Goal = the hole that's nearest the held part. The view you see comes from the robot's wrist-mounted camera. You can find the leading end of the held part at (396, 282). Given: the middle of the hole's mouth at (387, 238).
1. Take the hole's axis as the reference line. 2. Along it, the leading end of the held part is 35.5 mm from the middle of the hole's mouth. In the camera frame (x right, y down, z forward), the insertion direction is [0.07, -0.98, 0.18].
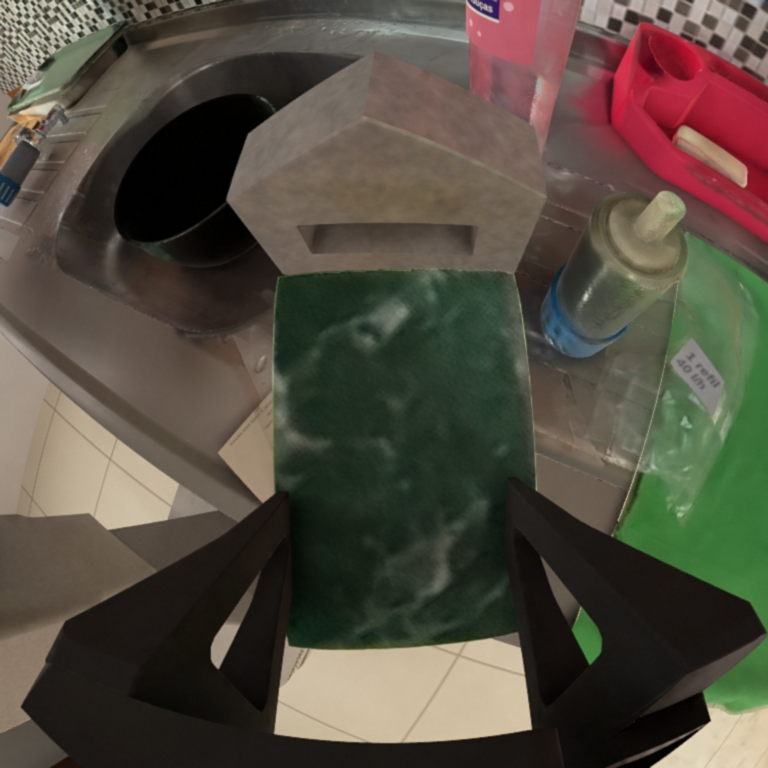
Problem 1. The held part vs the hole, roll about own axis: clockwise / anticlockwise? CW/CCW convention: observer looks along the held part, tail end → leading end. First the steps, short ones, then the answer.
Across its leading end, its midline runs from (285, 287) to (503, 283)
Matched to the hole, that would run from (289, 292) to (506, 277)
So it's rolled about 7° clockwise
Final answer: clockwise
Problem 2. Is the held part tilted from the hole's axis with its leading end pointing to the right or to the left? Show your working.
Leading end at (396, 282)
50 mm back along its center line: (403, 437)
If it were straight, that would be at (385, 436)
The difference has a component of 17.4 px to the right
At about 3.31 px/mm, that's 17.4 / 3.31 = 5.3 mm
Its tail end leans asin(5.3 / 50) = 6° that way, so its leading end points to the left
Final answer: left
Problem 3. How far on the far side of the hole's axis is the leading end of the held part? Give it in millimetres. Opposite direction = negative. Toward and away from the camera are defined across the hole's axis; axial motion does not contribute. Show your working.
Leading end at (396, 282), hole at (387, 238)
Gap along the axis ≈ 35.5 mm
Pushed straight in, it lands at (401, 197)
Its miss has a component of 42.3 px nearer to the camera
Scale that way ≈ 1.37 px/mm
Offset = 42.3 / 1.37 = 30.9 mm
Final answer: -30.9
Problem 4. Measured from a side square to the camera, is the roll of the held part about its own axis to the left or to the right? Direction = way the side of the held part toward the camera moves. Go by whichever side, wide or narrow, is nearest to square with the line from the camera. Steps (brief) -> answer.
Across its leading end, its midline runs from (285, 287) to (503, 283)
Square to the camera, that would run from (287, 290) to (505, 280)
So it's rolled about 4° to the right
Final answer: right
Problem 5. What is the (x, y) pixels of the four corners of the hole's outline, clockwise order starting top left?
(295, 225), (478, 225), (472, 255), (311, 253)
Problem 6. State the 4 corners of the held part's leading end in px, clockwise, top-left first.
(277, 272), (514, 268), (493, 296), (292, 300)
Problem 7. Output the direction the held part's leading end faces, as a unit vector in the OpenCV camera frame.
[-0.04, -0.99, 0.16]
